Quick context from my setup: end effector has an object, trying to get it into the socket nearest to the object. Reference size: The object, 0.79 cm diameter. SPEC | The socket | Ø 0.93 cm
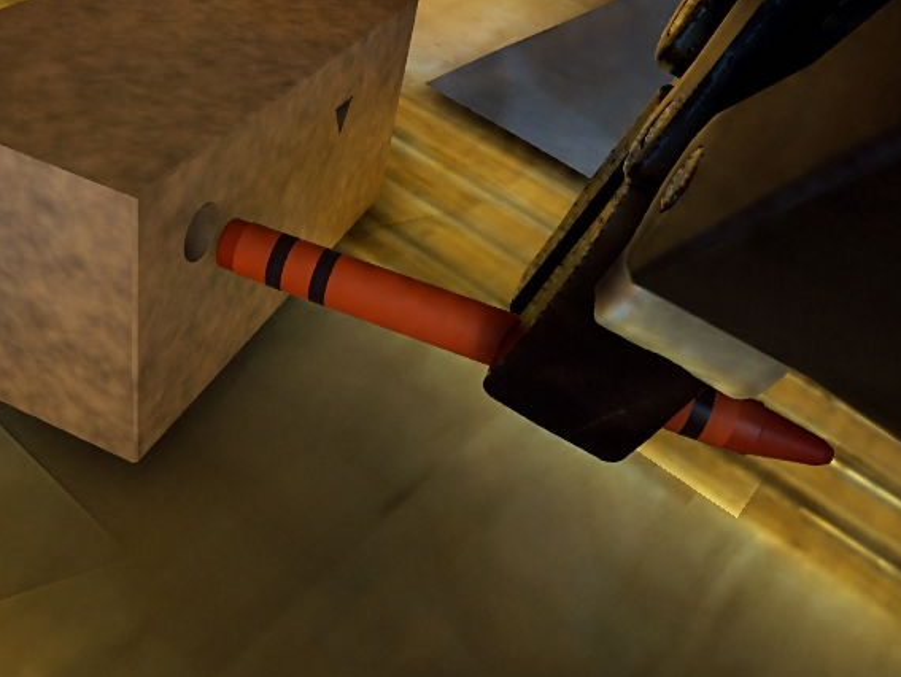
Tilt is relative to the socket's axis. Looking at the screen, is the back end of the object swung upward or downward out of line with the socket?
upward
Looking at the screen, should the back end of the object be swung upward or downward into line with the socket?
downward
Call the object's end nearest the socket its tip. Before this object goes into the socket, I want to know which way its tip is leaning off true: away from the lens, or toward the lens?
Toward the lens
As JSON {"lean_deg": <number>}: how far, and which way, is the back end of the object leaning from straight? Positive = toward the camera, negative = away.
{"lean_deg": -4}
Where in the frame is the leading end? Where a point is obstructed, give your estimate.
(225, 241)
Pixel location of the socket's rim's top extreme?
(213, 202)
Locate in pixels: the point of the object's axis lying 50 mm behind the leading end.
(562, 361)
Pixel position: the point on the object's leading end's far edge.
(233, 244)
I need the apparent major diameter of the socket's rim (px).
65 px
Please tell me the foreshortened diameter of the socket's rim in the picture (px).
27 px
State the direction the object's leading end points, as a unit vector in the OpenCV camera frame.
[-0.93, -0.33, 0.14]
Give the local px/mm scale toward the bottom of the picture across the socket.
6.9
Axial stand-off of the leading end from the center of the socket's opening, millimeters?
4 mm
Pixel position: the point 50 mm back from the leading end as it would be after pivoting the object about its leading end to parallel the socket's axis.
(558, 374)
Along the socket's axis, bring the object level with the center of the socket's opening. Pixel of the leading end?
(201, 231)
